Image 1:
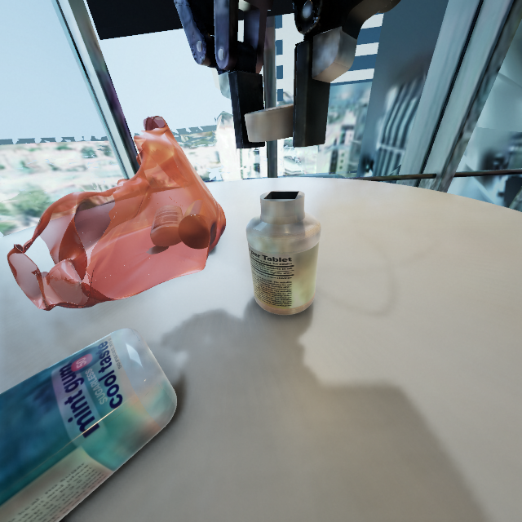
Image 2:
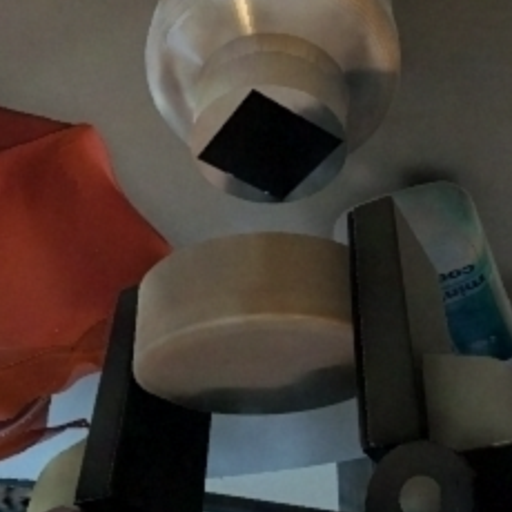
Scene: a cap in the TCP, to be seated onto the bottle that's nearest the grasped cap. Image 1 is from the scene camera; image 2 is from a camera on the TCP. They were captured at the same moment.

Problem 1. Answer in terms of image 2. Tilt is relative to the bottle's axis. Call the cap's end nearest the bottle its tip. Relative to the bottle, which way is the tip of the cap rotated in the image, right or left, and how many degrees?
Left, 5 degrees
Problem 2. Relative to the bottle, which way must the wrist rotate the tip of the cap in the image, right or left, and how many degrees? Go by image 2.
Right, 5 degrees
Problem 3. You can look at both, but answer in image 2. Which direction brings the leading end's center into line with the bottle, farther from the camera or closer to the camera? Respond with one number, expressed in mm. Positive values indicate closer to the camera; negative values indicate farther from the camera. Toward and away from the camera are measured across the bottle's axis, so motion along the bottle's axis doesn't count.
0.0
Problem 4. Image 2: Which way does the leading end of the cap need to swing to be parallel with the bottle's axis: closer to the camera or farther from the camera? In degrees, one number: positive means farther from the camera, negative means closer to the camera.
7
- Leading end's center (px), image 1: (281, 134)
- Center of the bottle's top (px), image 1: (282, 195)
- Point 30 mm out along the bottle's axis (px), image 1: (281, 144)
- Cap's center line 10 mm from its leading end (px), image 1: (279, 113)
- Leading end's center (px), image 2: (263, 299)
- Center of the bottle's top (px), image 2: (268, 150)
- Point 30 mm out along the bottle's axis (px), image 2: (261, 271)
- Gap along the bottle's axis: 35.6 mm
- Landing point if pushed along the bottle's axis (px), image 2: (271, 150)
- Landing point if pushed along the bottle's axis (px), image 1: (282, 195)
